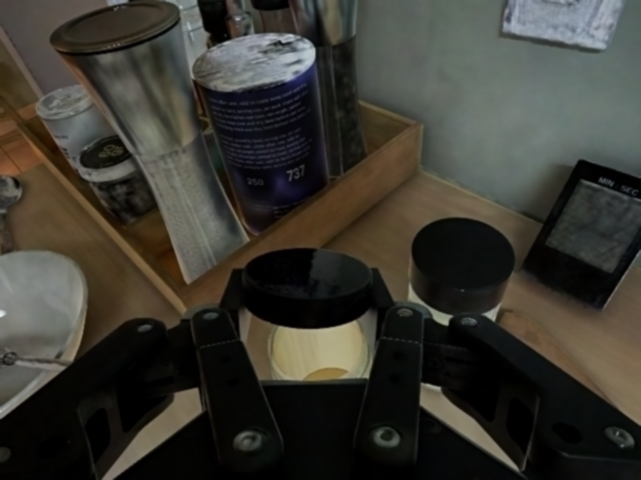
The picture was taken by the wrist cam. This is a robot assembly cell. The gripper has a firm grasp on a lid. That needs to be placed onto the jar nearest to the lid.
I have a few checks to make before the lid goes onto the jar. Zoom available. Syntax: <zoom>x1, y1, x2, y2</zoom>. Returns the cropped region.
<zoom>190, 190, 440, 440</zoom>
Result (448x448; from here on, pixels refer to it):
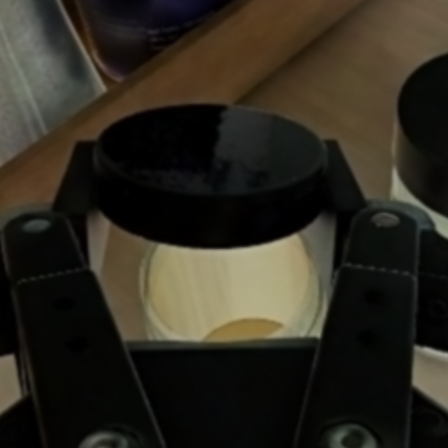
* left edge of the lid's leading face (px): (93, 192)
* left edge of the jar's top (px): (138, 289)
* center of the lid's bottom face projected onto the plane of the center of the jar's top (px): (226, 267)
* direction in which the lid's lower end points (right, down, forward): [-0.04, 0.94, 0.33]
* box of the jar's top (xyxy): [138, 196, 316, 354]
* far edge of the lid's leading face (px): (189, 145)
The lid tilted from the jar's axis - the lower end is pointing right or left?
left
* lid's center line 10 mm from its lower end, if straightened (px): (203, 161)
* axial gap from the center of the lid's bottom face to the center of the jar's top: 33.3 mm
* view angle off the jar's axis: 31 deg
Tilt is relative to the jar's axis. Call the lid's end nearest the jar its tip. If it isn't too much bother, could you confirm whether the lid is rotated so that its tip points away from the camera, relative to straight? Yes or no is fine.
No
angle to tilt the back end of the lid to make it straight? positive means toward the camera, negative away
+26°
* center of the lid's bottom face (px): (210, 189)
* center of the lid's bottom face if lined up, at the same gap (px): (210, 190)
